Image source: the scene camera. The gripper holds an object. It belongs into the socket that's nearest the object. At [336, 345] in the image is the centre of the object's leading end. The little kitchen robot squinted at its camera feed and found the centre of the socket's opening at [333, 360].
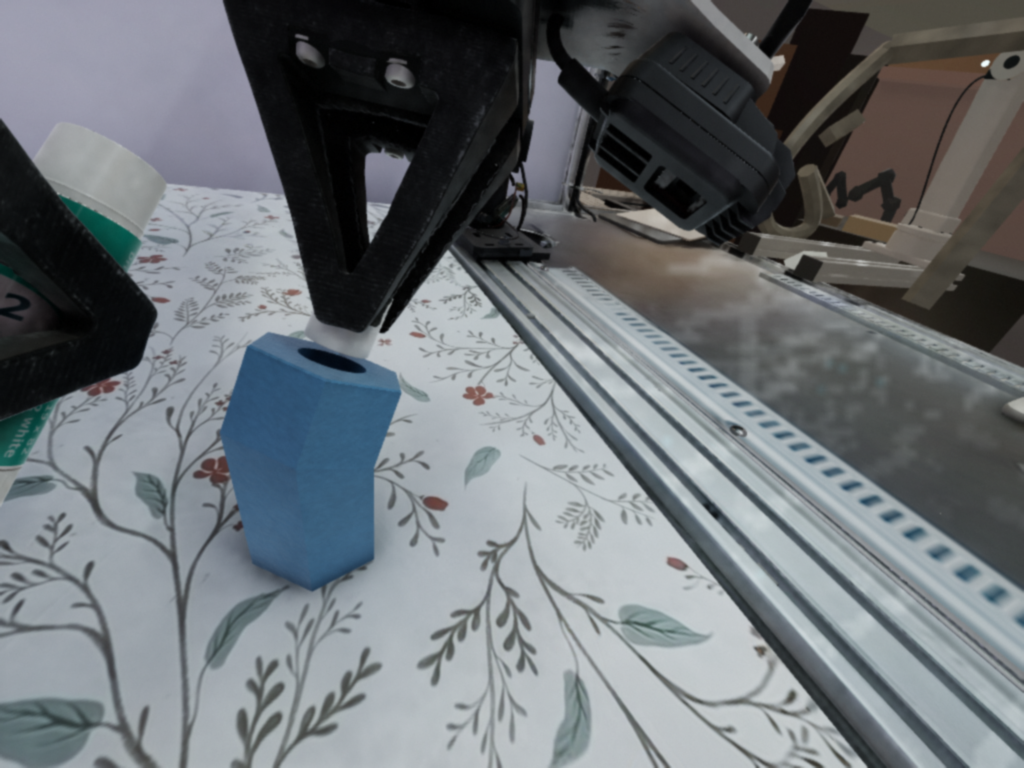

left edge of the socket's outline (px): [297, 349]
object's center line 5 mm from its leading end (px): [343, 330]
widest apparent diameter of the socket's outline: 72 px
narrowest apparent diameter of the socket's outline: 14 px
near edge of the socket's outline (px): [330, 367]
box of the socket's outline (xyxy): [297, 348, 366, 373]
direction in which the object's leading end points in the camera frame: [-0.43, 0.90, 0.12]
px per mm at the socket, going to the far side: 0.7
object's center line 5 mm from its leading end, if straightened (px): [342, 330]
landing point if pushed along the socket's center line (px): [331, 360]
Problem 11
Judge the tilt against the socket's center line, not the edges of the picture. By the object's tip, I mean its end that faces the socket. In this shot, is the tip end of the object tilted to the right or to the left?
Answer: It's tilted to the left.
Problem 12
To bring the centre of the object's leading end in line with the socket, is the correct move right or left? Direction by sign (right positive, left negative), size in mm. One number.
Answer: 0.4
